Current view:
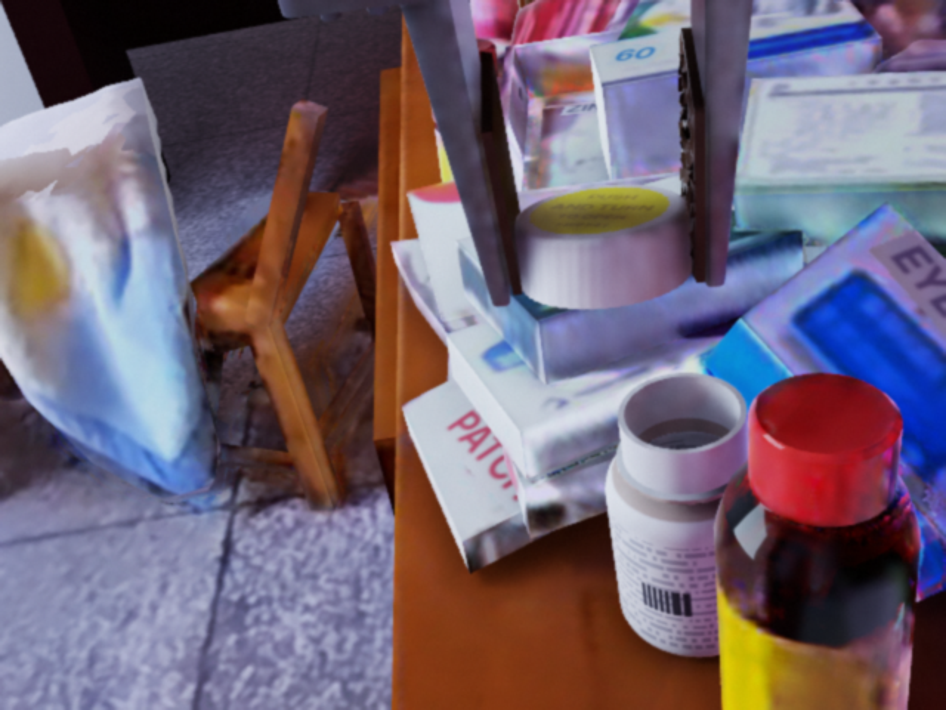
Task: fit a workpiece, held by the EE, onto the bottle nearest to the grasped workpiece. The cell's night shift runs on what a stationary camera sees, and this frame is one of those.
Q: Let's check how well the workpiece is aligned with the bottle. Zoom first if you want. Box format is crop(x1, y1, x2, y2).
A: crop(380, 190, 790, 600)
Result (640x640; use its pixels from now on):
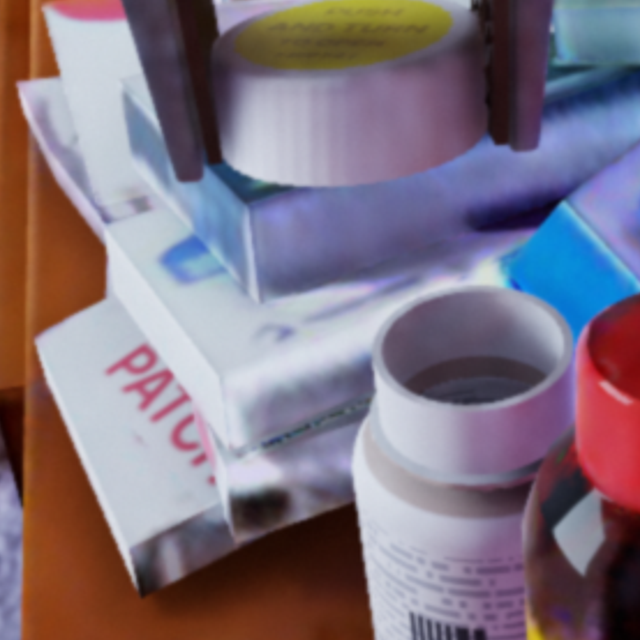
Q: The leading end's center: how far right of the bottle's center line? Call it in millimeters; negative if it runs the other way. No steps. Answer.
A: -14
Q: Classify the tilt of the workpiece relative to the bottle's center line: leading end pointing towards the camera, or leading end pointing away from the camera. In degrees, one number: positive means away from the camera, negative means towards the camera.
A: -11
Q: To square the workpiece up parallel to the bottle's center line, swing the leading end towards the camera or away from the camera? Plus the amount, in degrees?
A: Away, 11°
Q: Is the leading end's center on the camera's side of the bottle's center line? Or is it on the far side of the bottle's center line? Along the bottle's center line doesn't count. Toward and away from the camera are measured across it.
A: Camera's side
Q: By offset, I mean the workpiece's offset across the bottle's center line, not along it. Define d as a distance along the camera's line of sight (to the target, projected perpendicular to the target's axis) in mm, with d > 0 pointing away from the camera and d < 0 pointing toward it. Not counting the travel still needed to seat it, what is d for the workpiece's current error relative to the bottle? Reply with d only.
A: -6
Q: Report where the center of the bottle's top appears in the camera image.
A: x=471, y=345
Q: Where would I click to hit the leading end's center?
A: x=353, y=133
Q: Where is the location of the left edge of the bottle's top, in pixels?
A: x=371, y=354
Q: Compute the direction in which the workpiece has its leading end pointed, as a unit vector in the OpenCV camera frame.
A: [0.14, 0.90, 0.42]
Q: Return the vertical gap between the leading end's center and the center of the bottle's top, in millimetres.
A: 45 mm
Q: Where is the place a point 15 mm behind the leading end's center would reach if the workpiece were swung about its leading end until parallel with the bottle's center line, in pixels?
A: x=342, y=40
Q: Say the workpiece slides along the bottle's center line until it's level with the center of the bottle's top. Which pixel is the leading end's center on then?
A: x=382, y=376
